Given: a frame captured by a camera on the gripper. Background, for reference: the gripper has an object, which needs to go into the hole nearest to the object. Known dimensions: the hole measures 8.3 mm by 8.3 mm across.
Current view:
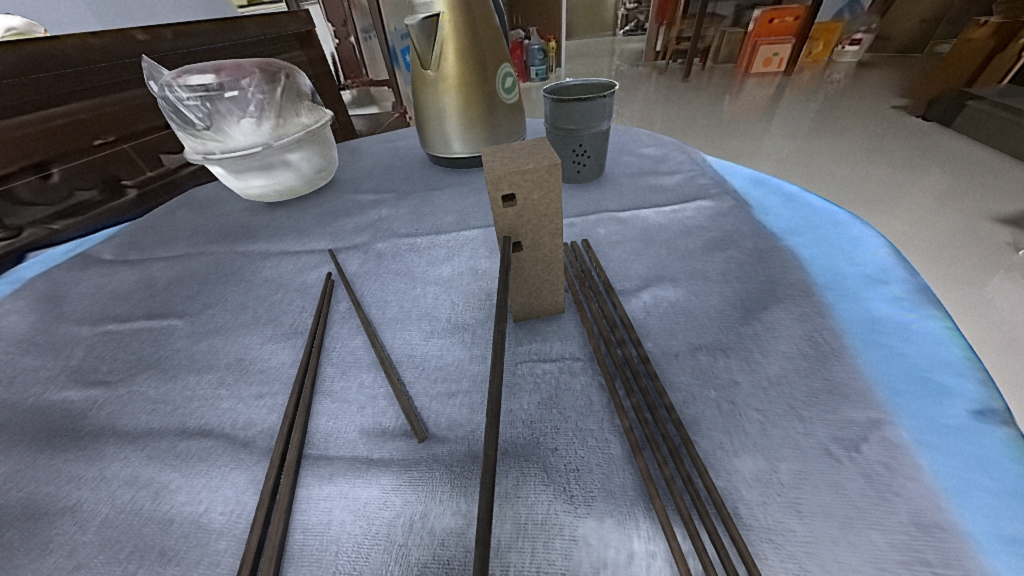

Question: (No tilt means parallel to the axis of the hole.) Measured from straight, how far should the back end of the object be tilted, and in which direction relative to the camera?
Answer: 11°, toward the camera
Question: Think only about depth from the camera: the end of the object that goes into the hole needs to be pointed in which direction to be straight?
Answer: Away from the camera
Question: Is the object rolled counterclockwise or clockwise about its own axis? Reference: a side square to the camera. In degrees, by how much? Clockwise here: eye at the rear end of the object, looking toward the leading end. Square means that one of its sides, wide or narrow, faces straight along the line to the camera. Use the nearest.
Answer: Can't tell exactly from this view: somewhere between 5° clockwise and 24° counterclockwise. A closer look or another angle would help.
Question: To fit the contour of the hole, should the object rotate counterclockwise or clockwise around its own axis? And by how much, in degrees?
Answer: Can't tell exactly from this view: probably between 0° and 29° counterclockwise. I'd look again from closer, or from another side.
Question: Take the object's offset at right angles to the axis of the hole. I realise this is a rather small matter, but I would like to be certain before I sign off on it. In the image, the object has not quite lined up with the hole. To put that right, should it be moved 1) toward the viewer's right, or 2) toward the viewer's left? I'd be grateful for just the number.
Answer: 1
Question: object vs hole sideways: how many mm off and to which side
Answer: 3.8 mm, left
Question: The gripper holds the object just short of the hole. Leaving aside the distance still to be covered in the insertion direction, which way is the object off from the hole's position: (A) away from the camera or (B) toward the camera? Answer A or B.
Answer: B
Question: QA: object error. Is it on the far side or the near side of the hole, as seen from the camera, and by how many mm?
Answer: Near side, 10.0 mm
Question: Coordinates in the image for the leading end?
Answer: (507, 238)
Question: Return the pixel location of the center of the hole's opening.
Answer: (516, 247)
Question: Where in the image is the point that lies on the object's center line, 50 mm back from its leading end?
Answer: (501, 311)
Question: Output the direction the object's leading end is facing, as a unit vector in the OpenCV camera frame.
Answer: [0.05, -0.83, 0.56]
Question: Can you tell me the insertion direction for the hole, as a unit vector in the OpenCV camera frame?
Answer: [-0.13, -0.67, 0.73]
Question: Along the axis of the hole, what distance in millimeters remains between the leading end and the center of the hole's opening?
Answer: 3.1 mm
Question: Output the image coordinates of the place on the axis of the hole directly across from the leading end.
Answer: (516, 249)
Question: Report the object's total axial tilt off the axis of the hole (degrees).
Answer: 17°
